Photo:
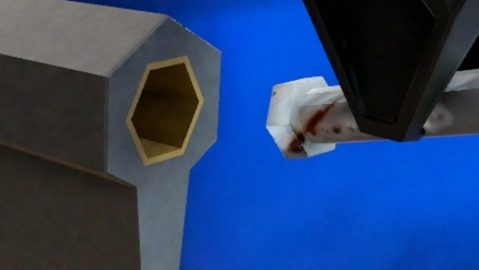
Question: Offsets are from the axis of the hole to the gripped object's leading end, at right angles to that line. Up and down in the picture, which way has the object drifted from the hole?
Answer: Up
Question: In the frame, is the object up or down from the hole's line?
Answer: It's up from the line in the frame.
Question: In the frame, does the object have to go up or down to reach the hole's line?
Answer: It has to go down in the frame.
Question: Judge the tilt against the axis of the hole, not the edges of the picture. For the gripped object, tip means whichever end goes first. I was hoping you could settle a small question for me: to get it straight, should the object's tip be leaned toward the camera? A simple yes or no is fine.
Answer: Yes
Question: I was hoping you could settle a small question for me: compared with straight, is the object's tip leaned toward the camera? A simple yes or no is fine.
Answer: No
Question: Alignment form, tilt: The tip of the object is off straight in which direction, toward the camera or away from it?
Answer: The tip is off straight by 7° away from the camera.
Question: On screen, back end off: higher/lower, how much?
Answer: Higher, 15°
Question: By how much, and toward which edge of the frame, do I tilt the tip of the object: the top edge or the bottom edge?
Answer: 15° toward the top edge
